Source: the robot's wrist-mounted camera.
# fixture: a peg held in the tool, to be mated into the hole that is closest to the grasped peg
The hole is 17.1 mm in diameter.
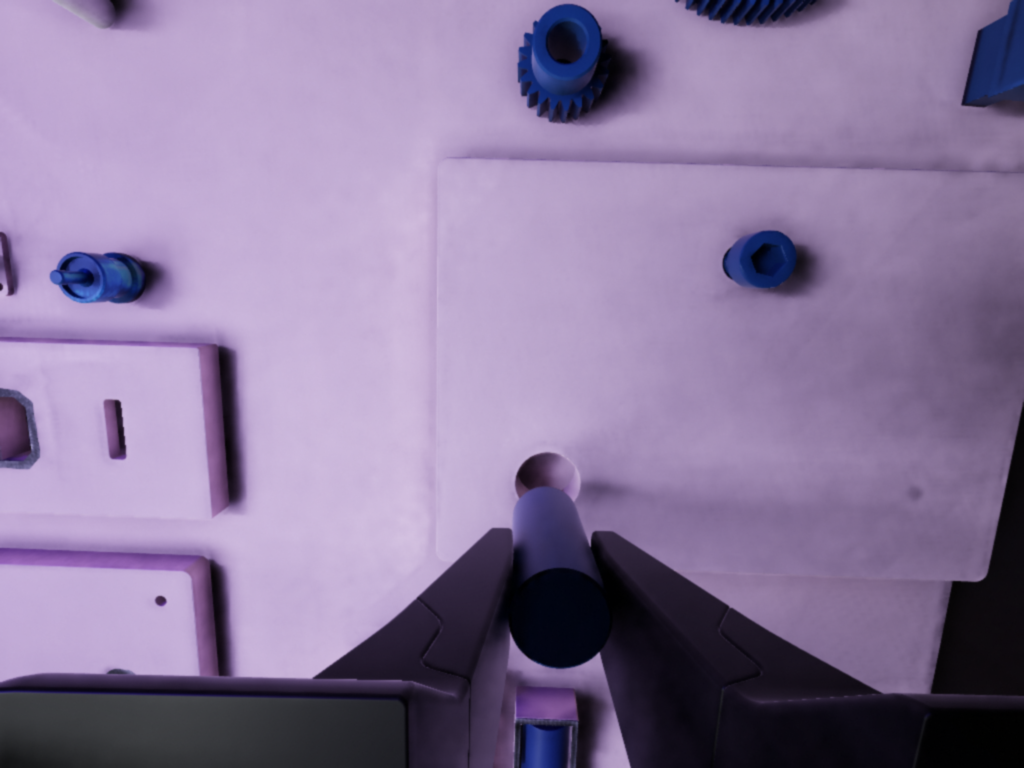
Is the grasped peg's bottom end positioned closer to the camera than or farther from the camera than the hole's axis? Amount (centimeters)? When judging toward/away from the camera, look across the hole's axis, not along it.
farther, 0.32 cm

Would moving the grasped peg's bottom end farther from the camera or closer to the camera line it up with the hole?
closer

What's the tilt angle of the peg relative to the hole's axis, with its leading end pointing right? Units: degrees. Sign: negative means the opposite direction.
-1

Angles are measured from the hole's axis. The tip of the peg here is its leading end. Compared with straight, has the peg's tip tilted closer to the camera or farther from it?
Farther from the camera.

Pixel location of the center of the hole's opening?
(547, 483)

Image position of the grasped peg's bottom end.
(545, 517)

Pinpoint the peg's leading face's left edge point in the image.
(512, 521)

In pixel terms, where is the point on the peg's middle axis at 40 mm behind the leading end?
(556, 592)

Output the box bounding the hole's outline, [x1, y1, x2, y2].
[515, 452, 579, 513]

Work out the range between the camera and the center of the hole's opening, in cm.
14.7 cm

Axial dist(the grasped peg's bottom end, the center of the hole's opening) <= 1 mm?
no

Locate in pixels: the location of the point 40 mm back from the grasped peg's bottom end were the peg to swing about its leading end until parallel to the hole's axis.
(554, 618)

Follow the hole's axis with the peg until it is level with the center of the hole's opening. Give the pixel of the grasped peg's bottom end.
(543, 495)

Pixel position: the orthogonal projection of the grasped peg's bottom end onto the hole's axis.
(550, 504)
